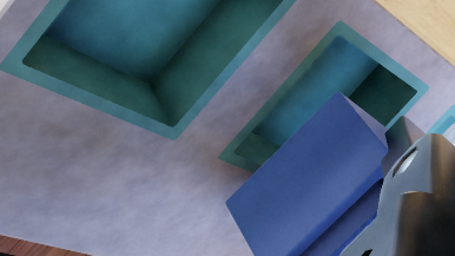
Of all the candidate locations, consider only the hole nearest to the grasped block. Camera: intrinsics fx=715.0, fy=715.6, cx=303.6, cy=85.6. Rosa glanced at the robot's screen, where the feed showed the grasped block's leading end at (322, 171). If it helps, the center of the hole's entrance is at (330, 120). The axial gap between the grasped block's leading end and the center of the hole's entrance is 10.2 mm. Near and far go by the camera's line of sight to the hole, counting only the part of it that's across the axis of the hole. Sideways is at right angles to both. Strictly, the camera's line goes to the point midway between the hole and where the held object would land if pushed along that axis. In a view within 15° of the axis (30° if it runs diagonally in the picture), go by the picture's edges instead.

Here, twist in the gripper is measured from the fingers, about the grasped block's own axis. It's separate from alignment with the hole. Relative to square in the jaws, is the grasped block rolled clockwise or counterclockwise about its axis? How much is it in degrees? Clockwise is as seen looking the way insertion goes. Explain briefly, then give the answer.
Across its leading end, its midline runs from (269, 222) to (376, 119)
Square in the fingers, that would run from (272, 224) to (373, 117)
So it's rolled about 4° clockwise
Answer: 4 degrees clockwise
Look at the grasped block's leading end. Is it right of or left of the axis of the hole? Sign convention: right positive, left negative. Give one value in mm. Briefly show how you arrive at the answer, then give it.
Leading end at (322, 171), hole at (330, 120)
Gap along the axis ≈ 10.2 mm
Pushed straight in, it lands at (299, 140)
Its miss has a component of 36.9 px left
Scale that way ≈ 4.58 px/mm
Offset = 36.9 / 4.58 = 8.1 mm
Answer: -8.1
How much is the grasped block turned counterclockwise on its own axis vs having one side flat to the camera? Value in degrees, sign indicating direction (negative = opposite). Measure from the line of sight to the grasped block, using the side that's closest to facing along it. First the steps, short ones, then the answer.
Across its leading end, its midline runs from (269, 222) to (376, 119)
Square to the camera, that would run from (260, 216) to (383, 127)
So it's rolled about 14° counterclockwise
Answer: 14
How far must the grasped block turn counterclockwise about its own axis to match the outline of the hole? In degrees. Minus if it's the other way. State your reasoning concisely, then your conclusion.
Across its leading end, its midline runs from (269, 222) to (376, 119)
Matched to the hole, that would run from (272, 224) to (373, 117)
So it's rolled about 4° clockwise
Answer: 4
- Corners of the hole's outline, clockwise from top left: (338, 33), (418, 91), (324, 192), (232, 153)
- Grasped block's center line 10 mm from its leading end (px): (346, 205)
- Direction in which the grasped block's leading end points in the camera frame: [-0.46, -0.59, 0.66]
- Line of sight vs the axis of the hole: 52 degrees
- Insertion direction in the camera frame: [-0.46, -0.58, 0.67]
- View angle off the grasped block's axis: 55 degrees
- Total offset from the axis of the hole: 8.1 mm
